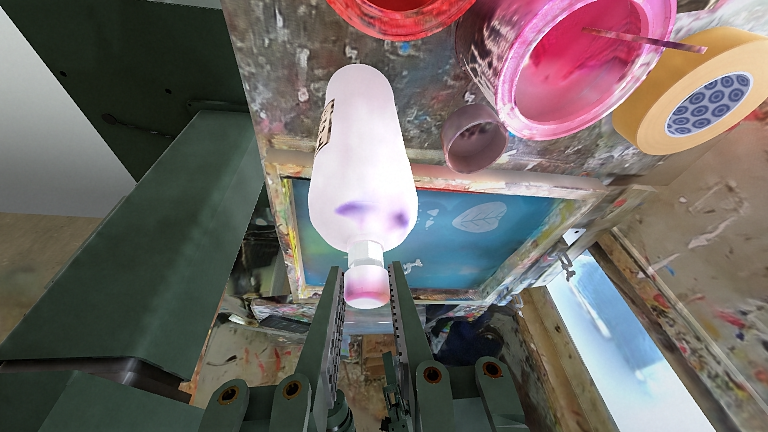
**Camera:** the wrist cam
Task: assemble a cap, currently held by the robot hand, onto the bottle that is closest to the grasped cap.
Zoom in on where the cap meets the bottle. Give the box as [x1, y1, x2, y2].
[330, 210, 430, 310]
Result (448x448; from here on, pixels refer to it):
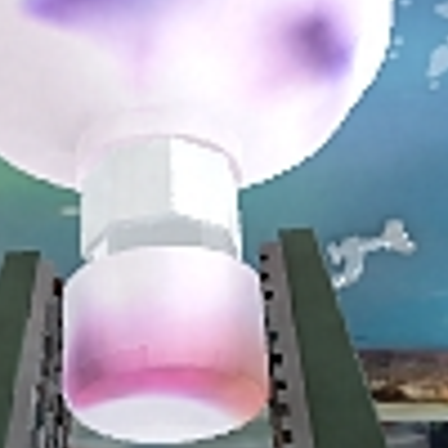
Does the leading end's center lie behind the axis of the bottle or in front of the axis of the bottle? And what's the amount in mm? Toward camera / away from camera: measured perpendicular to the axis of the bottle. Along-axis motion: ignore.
Behind, 2 mm
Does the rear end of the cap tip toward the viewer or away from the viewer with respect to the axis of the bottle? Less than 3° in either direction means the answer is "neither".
neither
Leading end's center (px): (164, 296)
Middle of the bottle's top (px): (161, 255)
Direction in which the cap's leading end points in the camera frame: [-0.08, -0.74, 0.66]
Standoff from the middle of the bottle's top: 5 mm
